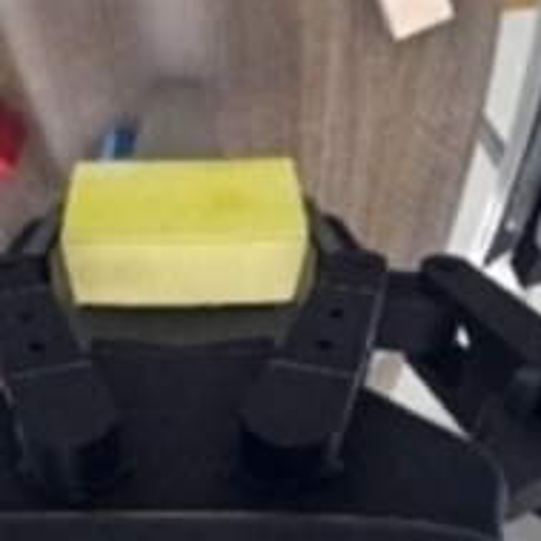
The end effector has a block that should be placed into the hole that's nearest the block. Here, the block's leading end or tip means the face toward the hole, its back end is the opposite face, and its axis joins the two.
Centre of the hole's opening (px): (178, 265)
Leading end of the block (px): (183, 265)
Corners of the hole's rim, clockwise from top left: (82, 223), (273, 224), (286, 308), (69, 308)
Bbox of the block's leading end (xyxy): [75, 225, 292, 305]
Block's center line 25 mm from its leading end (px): (181, 208)
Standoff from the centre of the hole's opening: 10 mm
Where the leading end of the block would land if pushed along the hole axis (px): (183, 284)
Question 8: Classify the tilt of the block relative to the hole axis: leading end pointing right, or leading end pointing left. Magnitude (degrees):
Right, 2°
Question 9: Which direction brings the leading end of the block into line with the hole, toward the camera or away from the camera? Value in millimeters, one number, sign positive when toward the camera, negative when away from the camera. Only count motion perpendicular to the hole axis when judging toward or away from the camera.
-7
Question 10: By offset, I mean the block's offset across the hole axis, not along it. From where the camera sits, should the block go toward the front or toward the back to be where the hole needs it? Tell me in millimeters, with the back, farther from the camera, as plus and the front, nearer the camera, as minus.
+7 mm
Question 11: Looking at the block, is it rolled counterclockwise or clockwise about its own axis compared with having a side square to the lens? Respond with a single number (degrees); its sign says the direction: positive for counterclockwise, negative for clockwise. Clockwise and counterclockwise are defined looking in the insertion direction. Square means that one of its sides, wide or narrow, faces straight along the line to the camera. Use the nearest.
-1
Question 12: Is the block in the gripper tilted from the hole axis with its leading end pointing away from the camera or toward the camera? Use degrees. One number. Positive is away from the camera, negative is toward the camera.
-1
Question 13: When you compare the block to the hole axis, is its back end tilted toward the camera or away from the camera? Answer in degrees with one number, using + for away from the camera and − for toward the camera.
1
